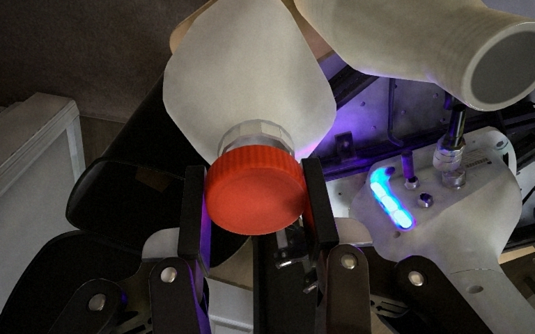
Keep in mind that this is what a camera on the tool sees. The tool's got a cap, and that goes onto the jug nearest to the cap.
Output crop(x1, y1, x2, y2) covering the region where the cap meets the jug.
crop(190, 90, 350, 250)
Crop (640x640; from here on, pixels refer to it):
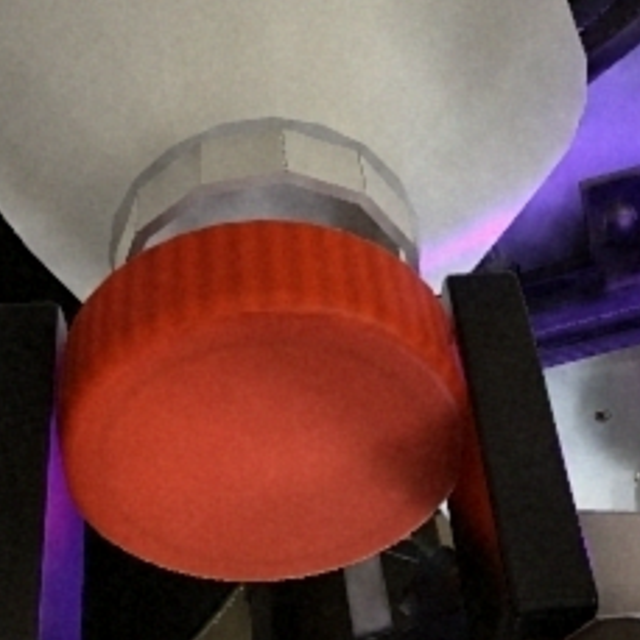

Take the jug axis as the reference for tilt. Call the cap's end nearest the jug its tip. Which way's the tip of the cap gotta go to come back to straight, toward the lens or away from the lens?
Away

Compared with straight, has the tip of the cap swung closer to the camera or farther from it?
closer

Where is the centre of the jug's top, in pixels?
(271, 308)

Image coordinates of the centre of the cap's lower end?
(260, 367)

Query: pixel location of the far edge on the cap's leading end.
(268, 492)

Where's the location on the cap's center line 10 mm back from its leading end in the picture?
(265, 439)

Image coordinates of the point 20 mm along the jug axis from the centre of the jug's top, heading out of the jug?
(280, 429)

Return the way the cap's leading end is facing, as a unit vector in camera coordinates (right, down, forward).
[-0.08, -0.66, 0.75]

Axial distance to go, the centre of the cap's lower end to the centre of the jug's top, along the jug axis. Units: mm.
10.3 mm
